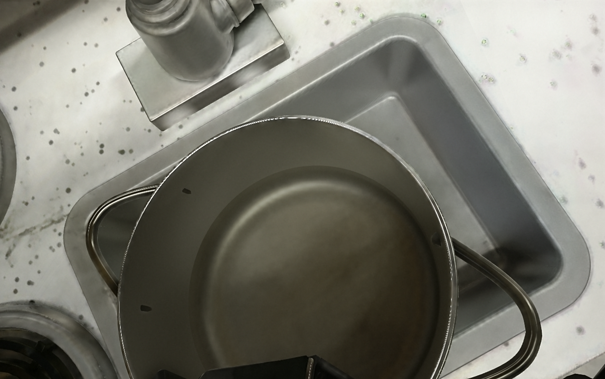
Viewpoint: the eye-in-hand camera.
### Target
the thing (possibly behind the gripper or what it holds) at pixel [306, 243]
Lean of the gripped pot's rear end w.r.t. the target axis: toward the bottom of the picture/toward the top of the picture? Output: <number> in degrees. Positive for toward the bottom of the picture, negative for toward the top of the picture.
-7
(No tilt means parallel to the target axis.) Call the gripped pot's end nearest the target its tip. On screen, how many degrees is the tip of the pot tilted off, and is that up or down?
7°, down
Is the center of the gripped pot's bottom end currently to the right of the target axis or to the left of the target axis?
right
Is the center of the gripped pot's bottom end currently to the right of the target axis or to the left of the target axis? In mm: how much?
7.1 mm right
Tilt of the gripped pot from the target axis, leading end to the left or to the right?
right
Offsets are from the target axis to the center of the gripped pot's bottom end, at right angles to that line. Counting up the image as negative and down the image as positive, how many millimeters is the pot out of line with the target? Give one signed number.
+24.8 mm
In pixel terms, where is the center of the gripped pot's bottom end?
(314, 292)
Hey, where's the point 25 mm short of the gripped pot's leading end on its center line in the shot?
(299, 287)
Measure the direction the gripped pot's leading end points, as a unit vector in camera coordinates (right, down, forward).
[0.29, 0.28, 0.92]
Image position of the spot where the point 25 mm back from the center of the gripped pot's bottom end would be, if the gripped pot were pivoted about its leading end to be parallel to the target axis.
(308, 295)
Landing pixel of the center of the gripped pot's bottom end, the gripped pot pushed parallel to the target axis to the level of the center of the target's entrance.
(319, 289)
